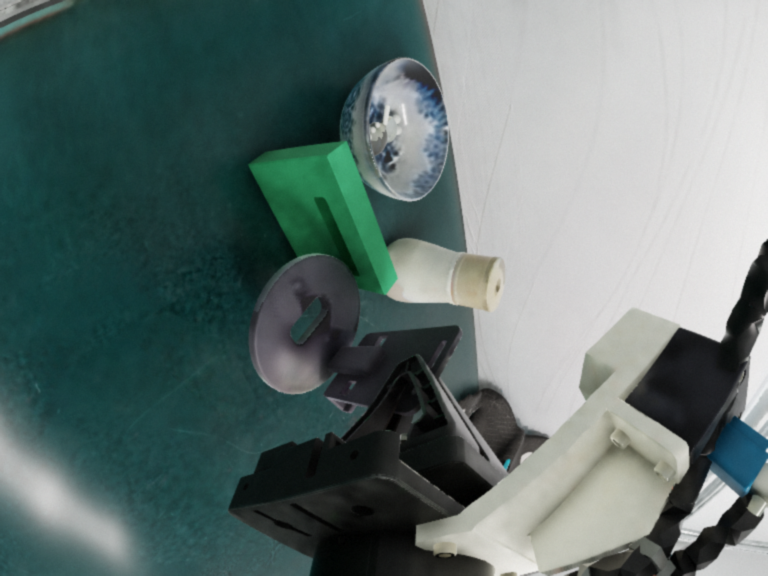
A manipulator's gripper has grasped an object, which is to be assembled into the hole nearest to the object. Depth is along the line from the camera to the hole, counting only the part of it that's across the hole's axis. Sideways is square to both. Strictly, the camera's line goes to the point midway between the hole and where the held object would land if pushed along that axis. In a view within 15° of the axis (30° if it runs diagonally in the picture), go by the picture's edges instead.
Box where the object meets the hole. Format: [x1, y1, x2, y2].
[220, 150, 500, 430]
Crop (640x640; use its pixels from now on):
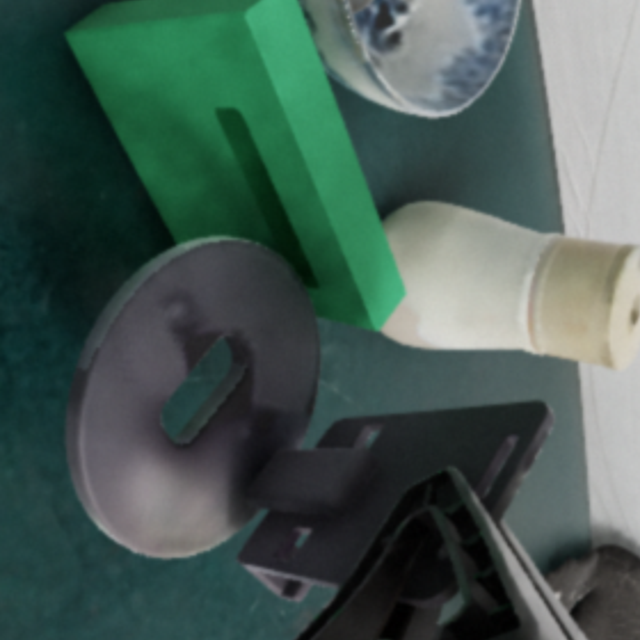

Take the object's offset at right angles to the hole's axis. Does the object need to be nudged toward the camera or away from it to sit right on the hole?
Toward it

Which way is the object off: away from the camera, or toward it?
away

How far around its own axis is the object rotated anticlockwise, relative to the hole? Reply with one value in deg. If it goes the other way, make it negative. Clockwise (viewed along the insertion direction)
-1

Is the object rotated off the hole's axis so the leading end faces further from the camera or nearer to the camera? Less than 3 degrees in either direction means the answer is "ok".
ok

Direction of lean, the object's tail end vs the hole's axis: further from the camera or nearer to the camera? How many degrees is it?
Further, 1 degree
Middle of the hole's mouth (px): (269, 204)
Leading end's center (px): (300, 289)
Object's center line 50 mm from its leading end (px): (194, 419)
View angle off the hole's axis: 57 degrees
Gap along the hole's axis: 4 mm
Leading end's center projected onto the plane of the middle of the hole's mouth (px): (308, 280)
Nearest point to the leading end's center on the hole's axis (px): (261, 213)
